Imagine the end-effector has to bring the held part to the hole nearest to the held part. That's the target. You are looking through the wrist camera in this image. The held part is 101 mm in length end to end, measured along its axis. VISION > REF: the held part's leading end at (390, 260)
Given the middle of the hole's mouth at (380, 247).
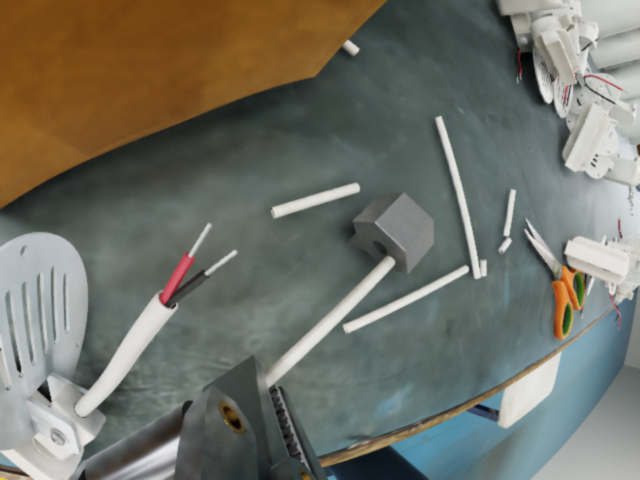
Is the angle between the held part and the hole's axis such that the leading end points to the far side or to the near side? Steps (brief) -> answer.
If it were straight, the held part would be seen about 67° from end-on
It's seen about 56° from end-on
Its back end leans 67 - 56 = 11° to the near side, so its leading end points to the far side
Final answer: far side
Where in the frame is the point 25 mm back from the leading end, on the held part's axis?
(354, 297)
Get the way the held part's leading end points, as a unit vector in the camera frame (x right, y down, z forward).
[0.69, -0.56, 0.46]
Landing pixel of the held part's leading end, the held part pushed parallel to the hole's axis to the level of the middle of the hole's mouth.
(392, 258)
